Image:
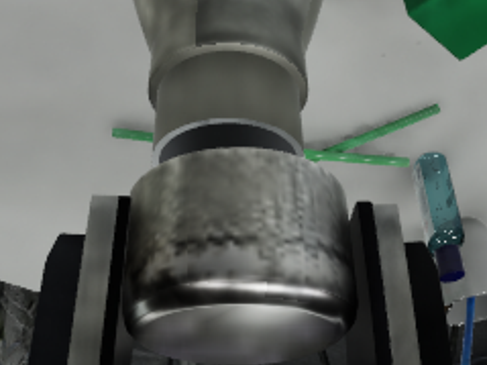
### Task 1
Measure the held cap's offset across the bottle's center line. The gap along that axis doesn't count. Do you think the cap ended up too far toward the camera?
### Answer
Yes

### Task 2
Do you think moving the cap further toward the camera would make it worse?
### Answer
Yes

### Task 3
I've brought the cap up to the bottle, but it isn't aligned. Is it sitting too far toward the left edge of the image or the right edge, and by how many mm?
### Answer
The right edge, 1.7 mm

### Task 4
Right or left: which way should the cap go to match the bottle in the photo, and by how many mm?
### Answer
Left, 1.7 mm

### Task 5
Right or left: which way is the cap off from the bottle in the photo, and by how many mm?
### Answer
Right, 1.7 mm
